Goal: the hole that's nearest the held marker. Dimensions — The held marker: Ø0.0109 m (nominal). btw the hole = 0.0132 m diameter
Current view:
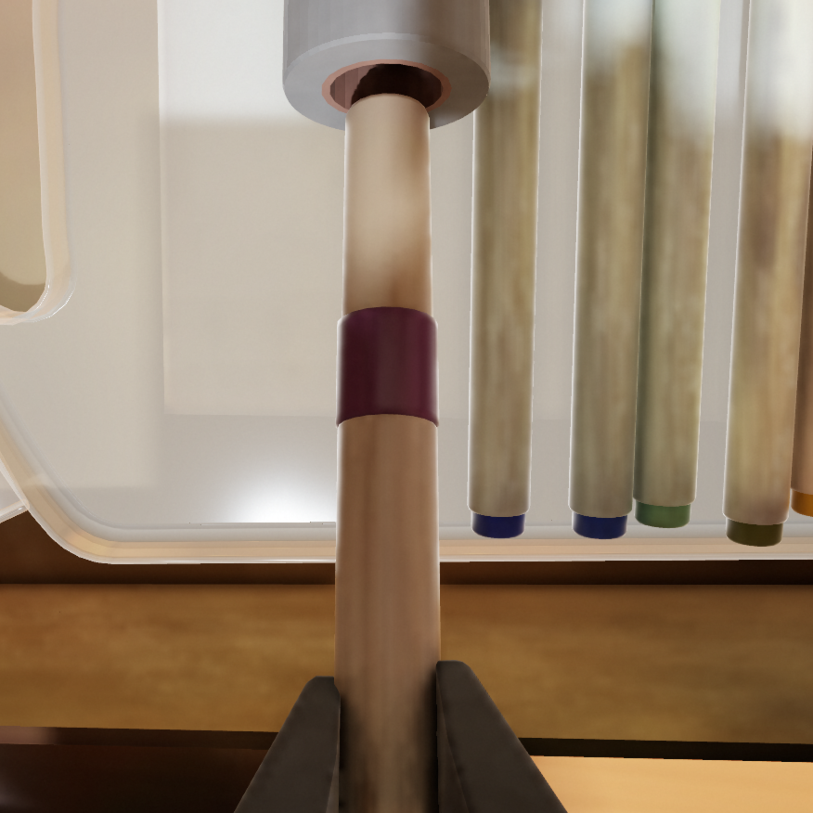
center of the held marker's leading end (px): [387, 113]
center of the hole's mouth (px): [386, 91]
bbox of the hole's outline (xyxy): [329, 63, 442, 116]
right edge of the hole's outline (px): [443, 90]
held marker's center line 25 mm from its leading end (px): [387, 313]
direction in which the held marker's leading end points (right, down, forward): [0.01, -0.95, 0.30]
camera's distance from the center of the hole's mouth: 13.4 cm
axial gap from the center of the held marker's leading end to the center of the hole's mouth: 3 mm
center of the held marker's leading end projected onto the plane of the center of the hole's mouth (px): [387, 88]
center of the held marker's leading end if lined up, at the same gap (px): [386, 115]
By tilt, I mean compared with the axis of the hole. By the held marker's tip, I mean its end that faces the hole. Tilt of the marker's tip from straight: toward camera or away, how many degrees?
Away, 6°
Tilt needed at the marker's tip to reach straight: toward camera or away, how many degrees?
Toward, 6°
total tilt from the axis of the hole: 6 deg
